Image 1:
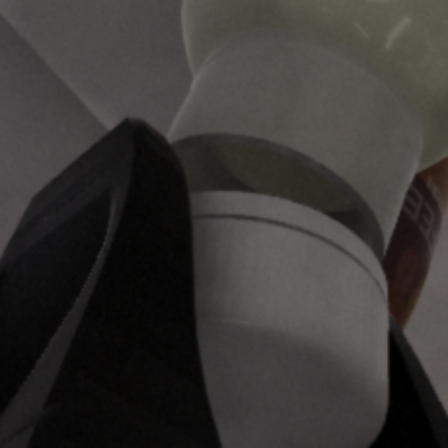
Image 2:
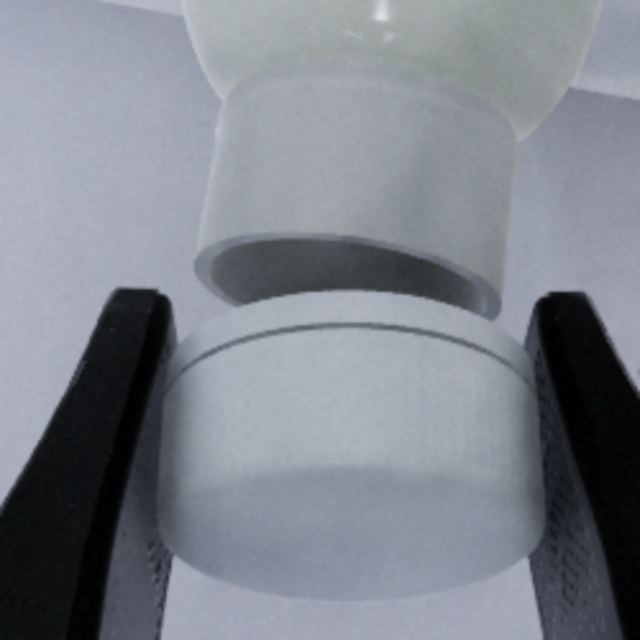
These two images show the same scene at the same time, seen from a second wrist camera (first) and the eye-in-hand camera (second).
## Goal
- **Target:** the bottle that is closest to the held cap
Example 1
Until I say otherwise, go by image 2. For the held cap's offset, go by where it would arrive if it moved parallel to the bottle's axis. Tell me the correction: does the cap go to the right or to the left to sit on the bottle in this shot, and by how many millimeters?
To the left, 1.7 millimeters

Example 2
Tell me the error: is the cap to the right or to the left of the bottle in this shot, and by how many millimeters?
To the right, 1.7 millimeters

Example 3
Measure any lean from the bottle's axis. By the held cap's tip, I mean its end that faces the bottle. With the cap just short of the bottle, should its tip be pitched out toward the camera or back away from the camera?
Out toward the camera

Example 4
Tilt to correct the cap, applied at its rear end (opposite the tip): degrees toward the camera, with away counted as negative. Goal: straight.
-15.1°

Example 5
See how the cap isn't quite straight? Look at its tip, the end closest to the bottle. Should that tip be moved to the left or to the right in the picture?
Right

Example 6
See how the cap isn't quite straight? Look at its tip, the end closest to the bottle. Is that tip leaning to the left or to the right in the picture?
Left

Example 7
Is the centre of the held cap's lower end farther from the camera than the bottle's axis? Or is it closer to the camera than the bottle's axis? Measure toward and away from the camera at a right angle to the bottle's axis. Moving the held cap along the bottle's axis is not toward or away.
Farther

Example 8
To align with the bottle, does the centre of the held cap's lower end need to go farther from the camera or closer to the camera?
Closer
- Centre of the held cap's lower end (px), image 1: (235, 294)
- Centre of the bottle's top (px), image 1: (262, 222)
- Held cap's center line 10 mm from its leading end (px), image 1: (228, 359)
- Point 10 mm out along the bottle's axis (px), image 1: (236, 281)
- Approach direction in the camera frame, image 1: [0.35, -0.76, 0.55]
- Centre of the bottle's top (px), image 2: (346, 292)
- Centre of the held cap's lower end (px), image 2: (350, 392)
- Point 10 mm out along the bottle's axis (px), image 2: (334, 381)
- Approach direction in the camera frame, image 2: [0.10, -0.84, 0.53]
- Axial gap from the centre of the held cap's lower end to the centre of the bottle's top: 10.6 mm
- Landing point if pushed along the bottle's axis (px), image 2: (362, 299)
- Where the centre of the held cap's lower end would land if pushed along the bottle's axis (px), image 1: (262, 232)

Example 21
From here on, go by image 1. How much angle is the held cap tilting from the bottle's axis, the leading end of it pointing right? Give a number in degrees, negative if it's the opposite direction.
-14.0
